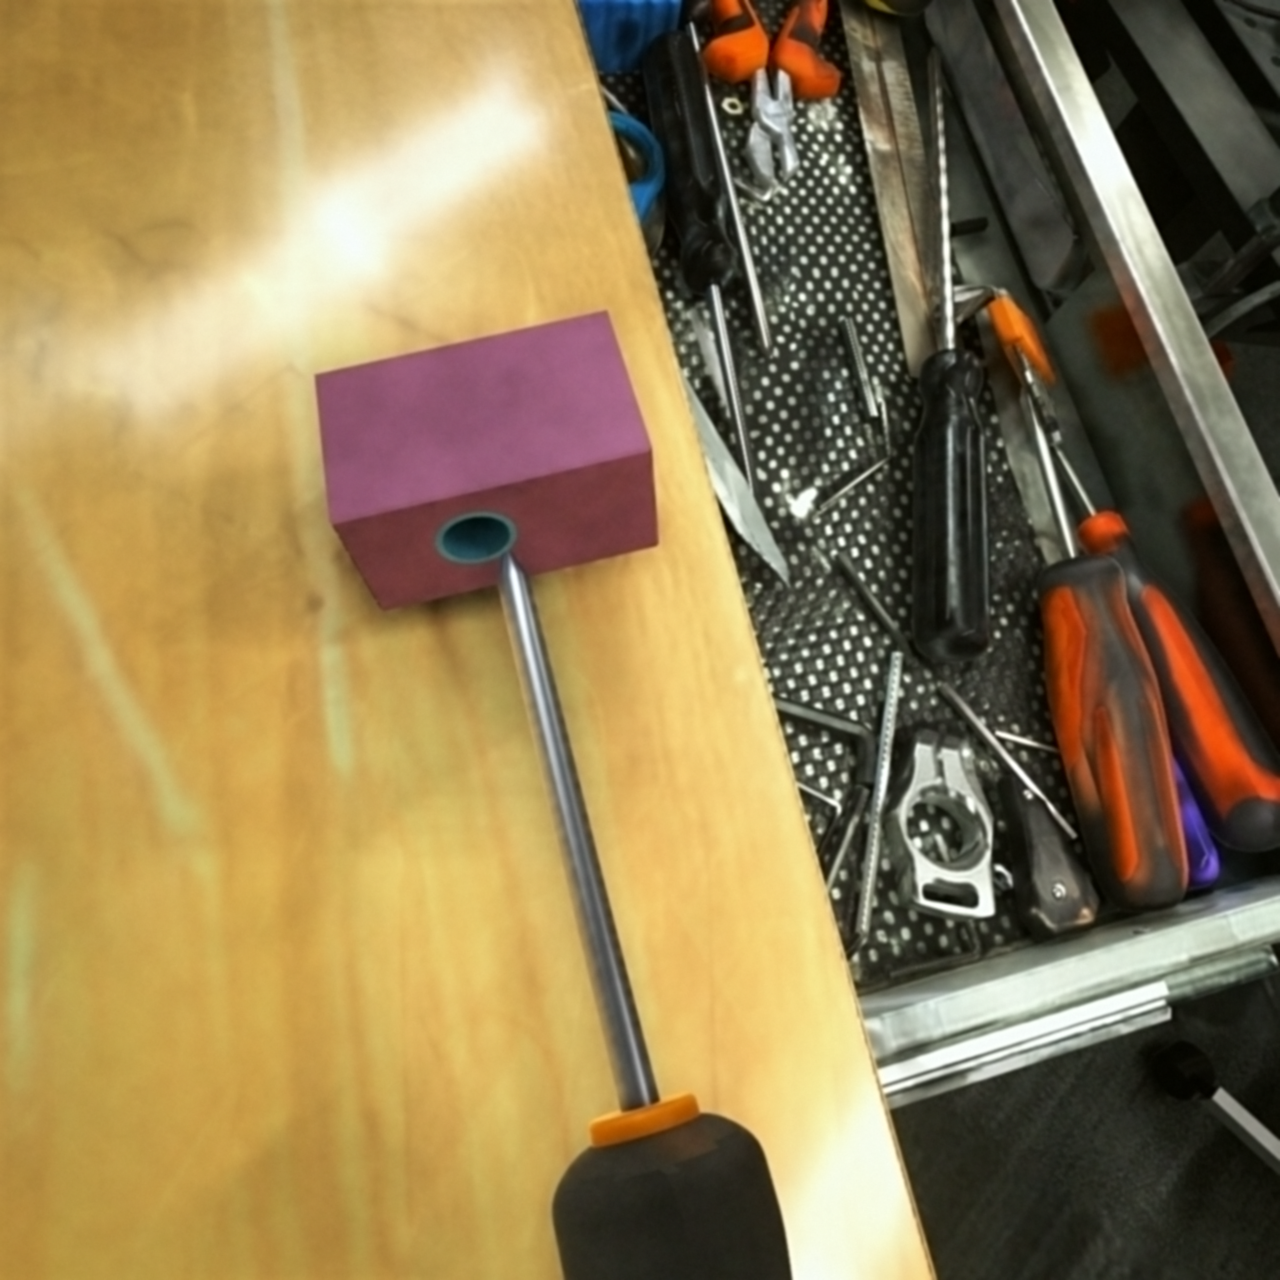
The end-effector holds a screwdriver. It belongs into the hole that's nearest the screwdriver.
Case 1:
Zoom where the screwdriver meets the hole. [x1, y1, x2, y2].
[400, 430, 720, 750]
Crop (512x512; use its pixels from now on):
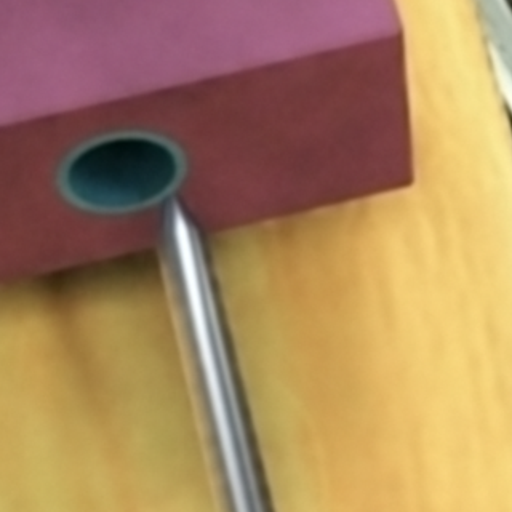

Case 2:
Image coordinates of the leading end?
[171, 198]

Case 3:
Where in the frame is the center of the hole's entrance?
[122, 173]

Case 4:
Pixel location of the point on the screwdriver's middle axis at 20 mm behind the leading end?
[222, 414]

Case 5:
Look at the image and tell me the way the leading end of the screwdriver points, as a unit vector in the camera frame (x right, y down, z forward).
[-0.26, -0.89, 0.37]

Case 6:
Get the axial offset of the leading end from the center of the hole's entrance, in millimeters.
6.2 mm

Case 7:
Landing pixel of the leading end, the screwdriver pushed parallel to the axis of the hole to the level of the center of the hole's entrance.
[159, 140]

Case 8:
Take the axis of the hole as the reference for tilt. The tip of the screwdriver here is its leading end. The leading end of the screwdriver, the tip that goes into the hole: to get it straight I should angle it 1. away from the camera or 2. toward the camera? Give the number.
1

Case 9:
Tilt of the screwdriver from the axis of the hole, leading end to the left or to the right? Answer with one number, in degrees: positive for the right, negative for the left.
-1

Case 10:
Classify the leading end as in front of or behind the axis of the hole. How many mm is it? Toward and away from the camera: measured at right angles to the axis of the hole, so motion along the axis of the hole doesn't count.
in front, 3.6 mm

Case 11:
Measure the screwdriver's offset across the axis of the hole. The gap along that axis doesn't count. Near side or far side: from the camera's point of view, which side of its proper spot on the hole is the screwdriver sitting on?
Near side
